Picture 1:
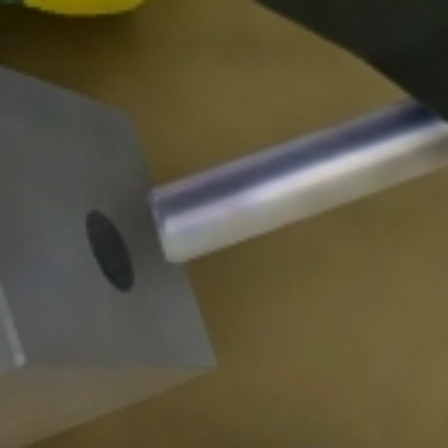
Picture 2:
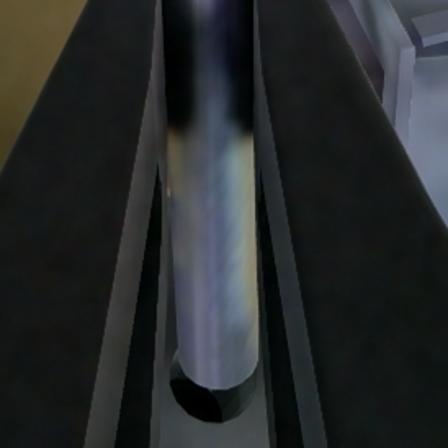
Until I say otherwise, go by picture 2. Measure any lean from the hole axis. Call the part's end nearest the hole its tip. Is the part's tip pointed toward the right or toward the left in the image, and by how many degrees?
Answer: Toward the right, 9.4°
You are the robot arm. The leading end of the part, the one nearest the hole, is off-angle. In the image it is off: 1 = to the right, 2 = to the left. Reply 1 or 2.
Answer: 1
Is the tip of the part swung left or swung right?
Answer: It's swung right.
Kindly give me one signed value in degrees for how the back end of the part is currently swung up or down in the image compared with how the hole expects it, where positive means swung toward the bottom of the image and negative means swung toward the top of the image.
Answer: -22.4°
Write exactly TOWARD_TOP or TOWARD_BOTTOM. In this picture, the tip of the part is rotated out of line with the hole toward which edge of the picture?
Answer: TOWARD_BOTTOM
